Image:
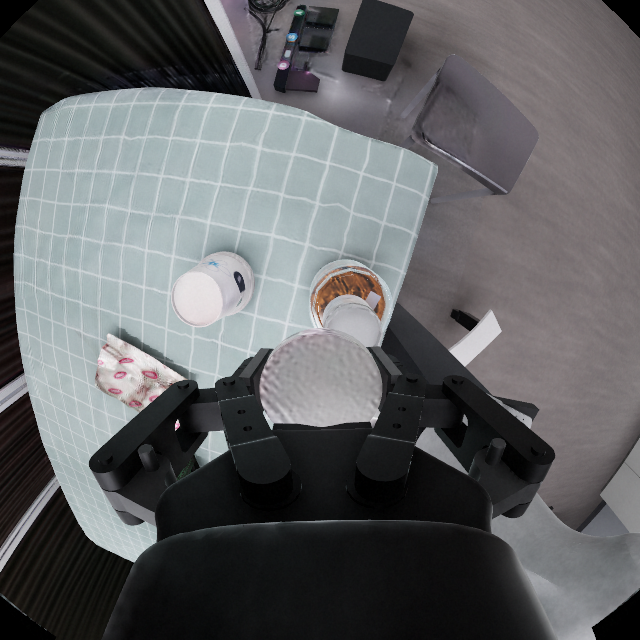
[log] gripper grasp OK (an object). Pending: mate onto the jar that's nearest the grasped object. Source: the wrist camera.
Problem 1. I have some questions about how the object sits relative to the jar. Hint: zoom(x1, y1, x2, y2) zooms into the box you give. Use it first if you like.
zoom(180, 210, 440, 470)
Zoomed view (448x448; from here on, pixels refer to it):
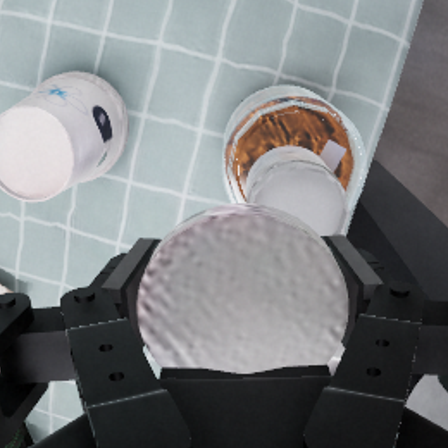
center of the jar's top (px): (299, 215)
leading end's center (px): (242, 299)
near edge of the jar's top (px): (289, 166)
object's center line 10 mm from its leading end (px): (242, 316)
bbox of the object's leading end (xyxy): [143, 203, 341, 381]
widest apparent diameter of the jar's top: 103 px
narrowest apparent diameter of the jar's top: 94 px
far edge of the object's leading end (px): (263, 379)
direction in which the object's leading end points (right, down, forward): [-0.01, -0.22, 0.97]
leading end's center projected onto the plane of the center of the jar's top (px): (237, 187)
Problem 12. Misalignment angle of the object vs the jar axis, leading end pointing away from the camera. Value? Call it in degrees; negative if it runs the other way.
5
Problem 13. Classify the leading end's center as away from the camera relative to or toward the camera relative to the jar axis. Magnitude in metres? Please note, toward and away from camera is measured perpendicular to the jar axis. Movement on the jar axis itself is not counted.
toward, 0.0201 m
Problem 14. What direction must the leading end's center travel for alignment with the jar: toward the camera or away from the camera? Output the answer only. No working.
away
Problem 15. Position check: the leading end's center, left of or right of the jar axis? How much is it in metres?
left, 0.0252 m
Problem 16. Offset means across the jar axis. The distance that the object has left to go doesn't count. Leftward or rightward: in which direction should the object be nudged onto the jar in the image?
Rightward
